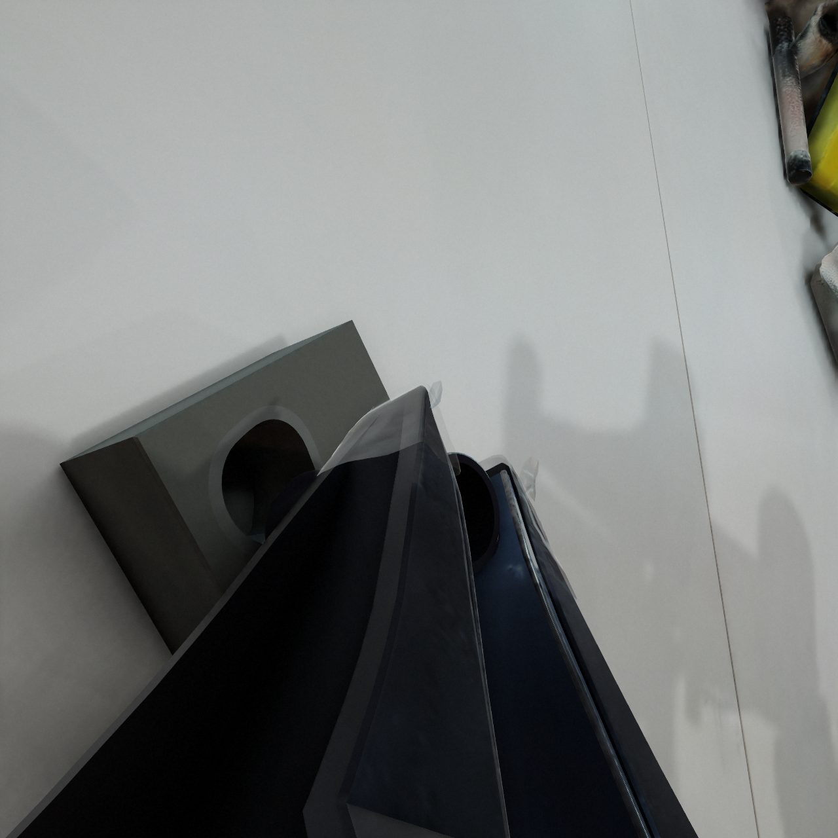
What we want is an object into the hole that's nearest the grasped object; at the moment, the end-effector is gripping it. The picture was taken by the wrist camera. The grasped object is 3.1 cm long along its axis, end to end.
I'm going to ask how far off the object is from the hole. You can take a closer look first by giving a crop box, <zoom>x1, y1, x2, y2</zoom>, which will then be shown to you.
<zoom>80, 360, 460, 740</zoom>
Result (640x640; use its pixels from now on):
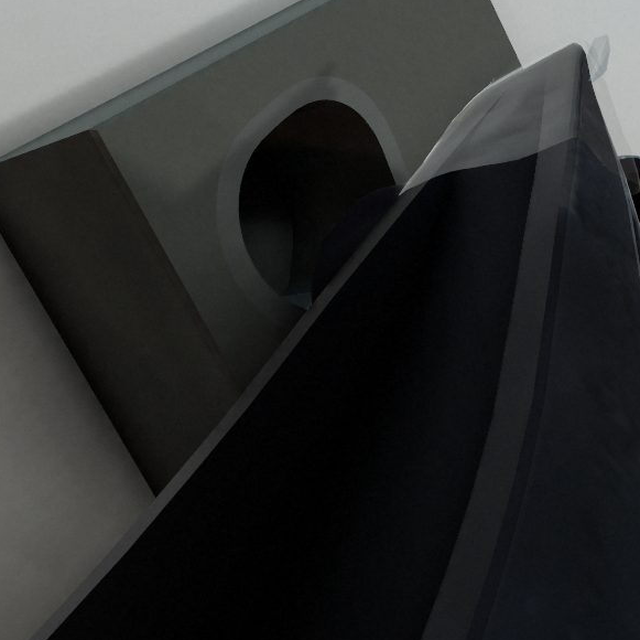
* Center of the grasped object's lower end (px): (380, 283)
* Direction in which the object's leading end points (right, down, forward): [-0.73, 0.18, 0.66]
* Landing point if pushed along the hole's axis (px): (334, 289)

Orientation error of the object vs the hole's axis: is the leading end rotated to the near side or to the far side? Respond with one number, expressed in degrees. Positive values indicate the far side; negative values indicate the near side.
0

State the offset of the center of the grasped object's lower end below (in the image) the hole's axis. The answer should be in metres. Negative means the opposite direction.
0.008

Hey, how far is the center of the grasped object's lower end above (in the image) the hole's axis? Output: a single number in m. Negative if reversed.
-0.008

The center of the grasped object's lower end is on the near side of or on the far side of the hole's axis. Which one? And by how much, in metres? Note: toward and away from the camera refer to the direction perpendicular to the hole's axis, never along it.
Near side, 0.001 m

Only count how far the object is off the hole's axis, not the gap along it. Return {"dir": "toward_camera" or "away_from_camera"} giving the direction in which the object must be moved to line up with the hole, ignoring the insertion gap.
{"dir": "away_from_camera"}
